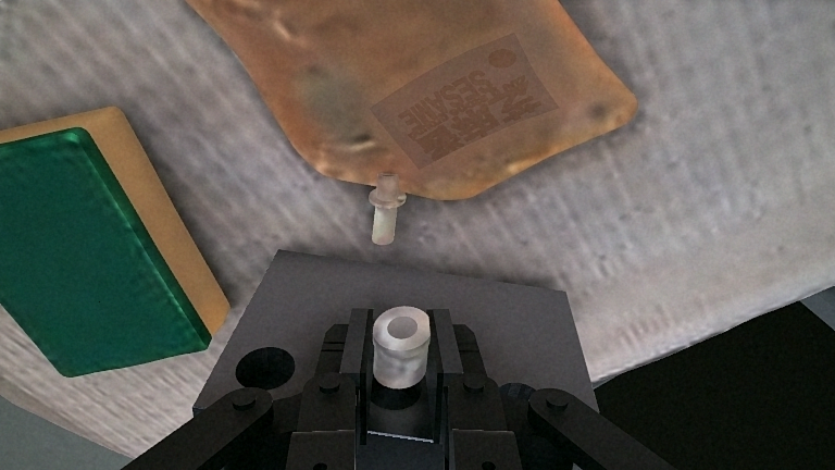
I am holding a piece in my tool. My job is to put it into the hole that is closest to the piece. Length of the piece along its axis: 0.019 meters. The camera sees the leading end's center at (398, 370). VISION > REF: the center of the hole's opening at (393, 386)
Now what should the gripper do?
Swing the piece's tail end 3° to the right, pivoting on its leading end. Shift the piece 0.9 mm to the left and 0.6 mm further from the camera. Then guide it straight in.
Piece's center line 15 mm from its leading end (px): (401, 335)
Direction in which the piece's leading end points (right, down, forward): [-0.07, 0.83, 0.55]
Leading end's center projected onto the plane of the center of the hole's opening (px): (395, 388)
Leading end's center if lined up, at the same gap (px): (395, 368)
